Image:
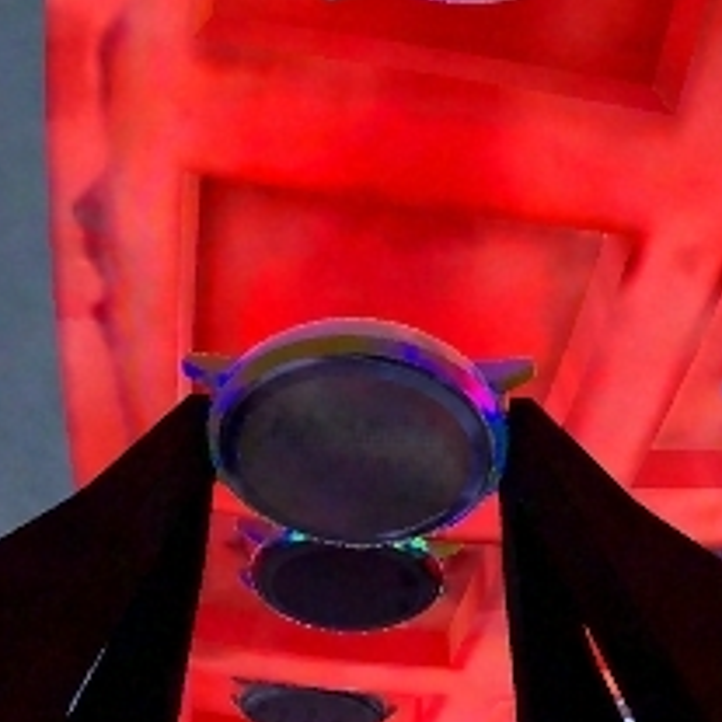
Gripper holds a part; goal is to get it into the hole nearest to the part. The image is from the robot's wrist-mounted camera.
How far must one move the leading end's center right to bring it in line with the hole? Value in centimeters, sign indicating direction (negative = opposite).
0.33
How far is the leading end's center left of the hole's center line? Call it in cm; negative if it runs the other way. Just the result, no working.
0.33
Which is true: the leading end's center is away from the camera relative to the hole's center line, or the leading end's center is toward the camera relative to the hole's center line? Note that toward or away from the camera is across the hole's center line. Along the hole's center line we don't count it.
away
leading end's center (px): (359, 410)
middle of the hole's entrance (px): (383, 354)
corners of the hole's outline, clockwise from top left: (179, 168), (636, 234), (540, 485), (176, 440)
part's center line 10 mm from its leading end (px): (355, 457)
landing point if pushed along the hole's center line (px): (363, 358)
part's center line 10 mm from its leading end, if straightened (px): (356, 458)
